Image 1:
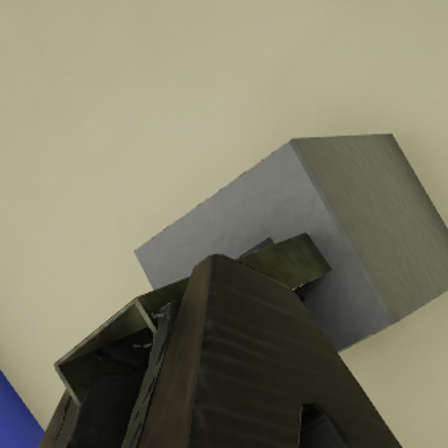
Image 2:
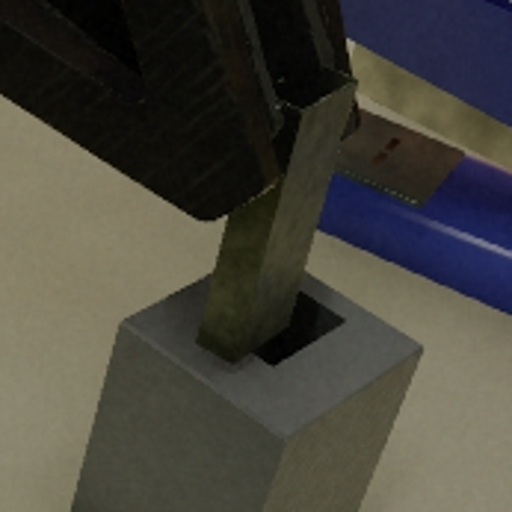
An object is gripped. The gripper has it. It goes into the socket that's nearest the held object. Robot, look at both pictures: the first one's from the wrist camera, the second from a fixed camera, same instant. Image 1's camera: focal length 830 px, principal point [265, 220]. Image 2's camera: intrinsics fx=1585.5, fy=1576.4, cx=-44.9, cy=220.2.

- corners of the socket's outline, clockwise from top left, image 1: [182, 292], [270, 236], [305, 300], [214, 353]
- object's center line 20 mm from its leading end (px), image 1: [195, 317]
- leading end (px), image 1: [283, 276]
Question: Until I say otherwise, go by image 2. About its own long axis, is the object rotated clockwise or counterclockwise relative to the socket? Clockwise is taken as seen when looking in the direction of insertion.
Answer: counterclockwise
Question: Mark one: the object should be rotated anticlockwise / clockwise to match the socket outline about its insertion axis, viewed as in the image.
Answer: clockwise
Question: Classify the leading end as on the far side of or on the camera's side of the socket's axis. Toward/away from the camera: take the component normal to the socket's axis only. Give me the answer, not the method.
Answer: camera's side
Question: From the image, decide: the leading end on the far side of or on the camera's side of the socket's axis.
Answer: camera's side
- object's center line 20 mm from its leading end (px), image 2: [280, 194]
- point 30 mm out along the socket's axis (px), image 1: [84, 354]
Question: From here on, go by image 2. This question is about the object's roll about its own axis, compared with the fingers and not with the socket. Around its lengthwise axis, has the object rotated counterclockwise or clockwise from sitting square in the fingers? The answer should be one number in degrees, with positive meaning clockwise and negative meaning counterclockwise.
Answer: -1
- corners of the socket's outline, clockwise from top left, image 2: [213, 326], [289, 283], [347, 321], [272, 367]
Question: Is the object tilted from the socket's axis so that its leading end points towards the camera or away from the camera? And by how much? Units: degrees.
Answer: 1° towards
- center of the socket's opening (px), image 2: [281, 323]
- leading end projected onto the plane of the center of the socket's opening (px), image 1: [287, 275]
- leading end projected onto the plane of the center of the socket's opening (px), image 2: [240, 341]
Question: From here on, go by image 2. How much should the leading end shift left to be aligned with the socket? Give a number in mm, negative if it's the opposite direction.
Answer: -4.0
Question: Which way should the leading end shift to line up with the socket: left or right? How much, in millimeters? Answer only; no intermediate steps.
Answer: 4.0 mm right
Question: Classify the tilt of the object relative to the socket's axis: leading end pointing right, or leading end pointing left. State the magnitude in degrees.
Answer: 2° right
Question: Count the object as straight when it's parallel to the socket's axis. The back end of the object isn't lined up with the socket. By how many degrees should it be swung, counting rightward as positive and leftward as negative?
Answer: +2°
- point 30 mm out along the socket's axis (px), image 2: [351, 117]
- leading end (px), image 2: [243, 334]
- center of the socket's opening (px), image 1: [241, 296]
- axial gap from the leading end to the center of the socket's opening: 1.2 mm
